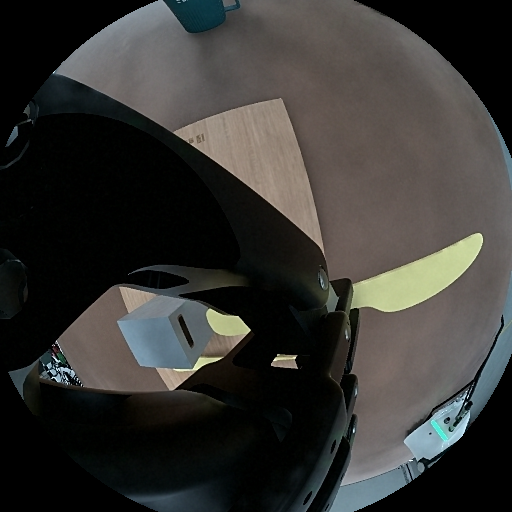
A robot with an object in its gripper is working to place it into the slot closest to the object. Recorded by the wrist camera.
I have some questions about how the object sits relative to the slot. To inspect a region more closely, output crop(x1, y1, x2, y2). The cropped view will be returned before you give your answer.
crop(130, 250, 260, 380)
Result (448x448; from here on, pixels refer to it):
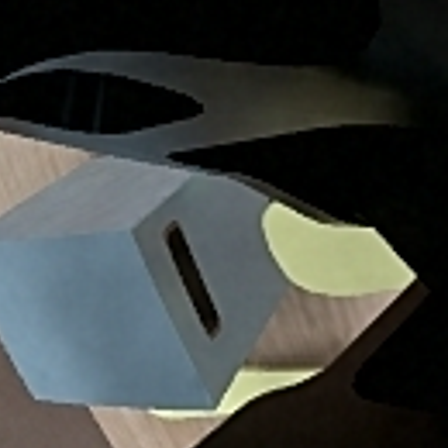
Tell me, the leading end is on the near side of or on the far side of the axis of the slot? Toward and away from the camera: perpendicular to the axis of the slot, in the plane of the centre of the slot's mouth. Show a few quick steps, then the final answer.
Leading end at (274, 250), slot at (193, 281)
Gap along the axis ≈ 25.5 mm
Pushed straight in, it lands at (169, 262)
Its miss has a component of 21.3 px to the near side
Scale that way ≈ 2.58 px/mm
Offset = 21.3 / 2.58 = 8.3 mm
So: near side
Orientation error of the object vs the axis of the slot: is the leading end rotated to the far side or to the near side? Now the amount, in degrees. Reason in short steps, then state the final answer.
If it were straight, the object would be seen about 63° from end-on
It's seen about 48° from end-on
Its back end leans 63 - 48 = 15° to the near side, so its leading end points to the far side
So: far side, 15°
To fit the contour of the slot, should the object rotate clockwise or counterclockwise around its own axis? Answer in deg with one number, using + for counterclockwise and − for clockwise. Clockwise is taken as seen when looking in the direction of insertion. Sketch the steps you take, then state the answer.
Across its leading end, its midline runs from (259, 221) to (289, 278)
Matched to the slot, that would run from (259, 220) to (288, 279)
So it's rolled about 1° counterclockwise
So: -1
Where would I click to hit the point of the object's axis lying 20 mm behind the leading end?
(356, 239)
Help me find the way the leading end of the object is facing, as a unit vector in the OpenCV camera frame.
[-0.87, 0.29, 0.40]
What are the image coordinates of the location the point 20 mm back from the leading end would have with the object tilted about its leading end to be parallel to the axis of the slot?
(369, 236)
